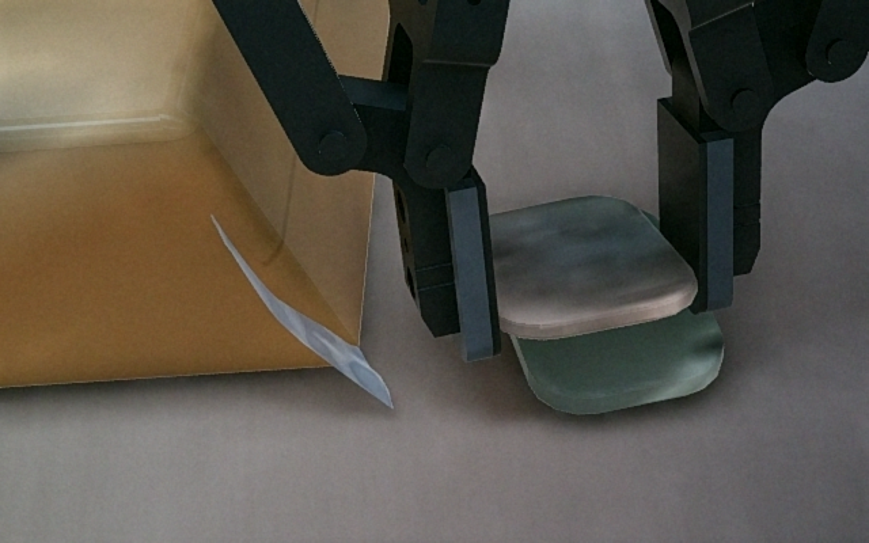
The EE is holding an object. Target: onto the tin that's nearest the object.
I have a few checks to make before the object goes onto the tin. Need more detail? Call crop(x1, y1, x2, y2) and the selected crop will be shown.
crop(240, 13, 770, 543)
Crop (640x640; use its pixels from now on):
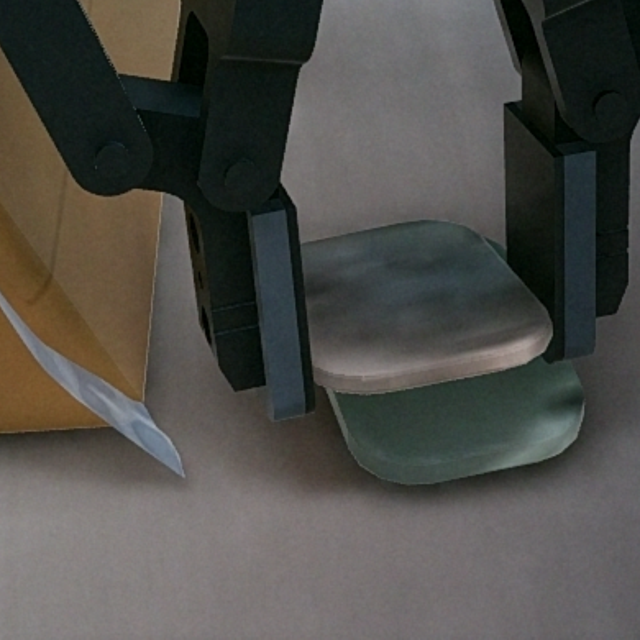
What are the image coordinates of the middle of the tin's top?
(435,338)
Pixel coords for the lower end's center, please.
(398,312)
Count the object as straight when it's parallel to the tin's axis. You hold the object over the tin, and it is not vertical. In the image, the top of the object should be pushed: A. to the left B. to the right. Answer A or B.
B
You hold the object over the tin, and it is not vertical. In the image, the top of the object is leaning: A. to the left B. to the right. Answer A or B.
A
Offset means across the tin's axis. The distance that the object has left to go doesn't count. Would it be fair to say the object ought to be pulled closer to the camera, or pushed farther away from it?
pushed
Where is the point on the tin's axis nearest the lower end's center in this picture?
(436,292)
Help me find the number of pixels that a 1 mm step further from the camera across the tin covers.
4.1
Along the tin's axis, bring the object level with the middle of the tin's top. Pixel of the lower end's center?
(398,358)
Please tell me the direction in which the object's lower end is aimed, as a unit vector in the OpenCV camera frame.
[0.11, 0.89, 0.43]
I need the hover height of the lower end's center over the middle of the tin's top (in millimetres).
10.5
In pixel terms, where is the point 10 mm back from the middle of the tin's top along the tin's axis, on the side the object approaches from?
(436,294)
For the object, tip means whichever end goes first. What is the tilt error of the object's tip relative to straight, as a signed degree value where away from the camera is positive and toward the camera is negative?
-17°
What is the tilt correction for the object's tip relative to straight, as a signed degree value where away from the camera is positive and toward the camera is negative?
+17°
